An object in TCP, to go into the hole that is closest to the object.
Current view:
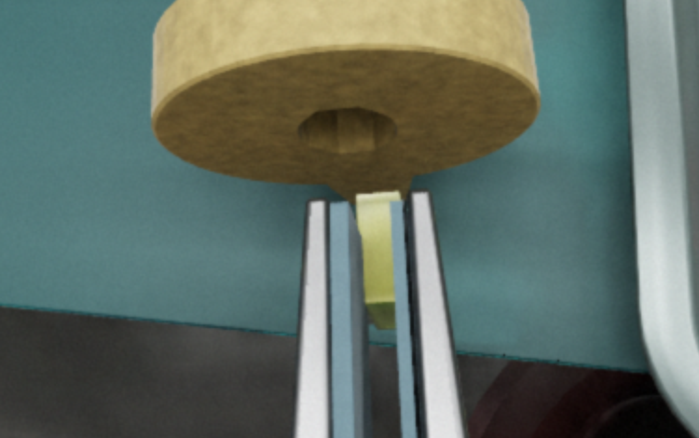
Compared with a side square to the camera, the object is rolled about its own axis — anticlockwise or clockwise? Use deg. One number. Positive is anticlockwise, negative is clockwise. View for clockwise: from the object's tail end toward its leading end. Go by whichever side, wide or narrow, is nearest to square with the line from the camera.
5
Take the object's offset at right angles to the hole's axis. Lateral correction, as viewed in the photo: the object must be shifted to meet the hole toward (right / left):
Left
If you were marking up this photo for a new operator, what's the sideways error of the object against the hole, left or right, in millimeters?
Right, 6.2 mm
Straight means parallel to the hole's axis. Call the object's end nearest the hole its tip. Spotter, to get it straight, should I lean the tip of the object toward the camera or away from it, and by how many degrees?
Toward the camera, 5°
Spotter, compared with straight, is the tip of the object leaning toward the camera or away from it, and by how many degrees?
Away from the camera, 5°
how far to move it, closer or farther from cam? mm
closer, 2.5 mm
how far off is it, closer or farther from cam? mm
farther, 2.5 mm
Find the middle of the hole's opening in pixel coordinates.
(347, 132)
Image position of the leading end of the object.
(384, 214)
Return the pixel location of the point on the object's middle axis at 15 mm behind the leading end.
(388, 288)
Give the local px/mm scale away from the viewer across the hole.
1.7
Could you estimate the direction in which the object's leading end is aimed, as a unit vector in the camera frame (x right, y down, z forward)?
[-0.04, -0.92, 0.39]
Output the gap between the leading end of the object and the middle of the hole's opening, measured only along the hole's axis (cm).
1.68
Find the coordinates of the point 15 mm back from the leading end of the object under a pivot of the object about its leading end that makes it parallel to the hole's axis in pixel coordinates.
(390, 289)
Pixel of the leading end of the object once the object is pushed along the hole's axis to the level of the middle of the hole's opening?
(378, 134)
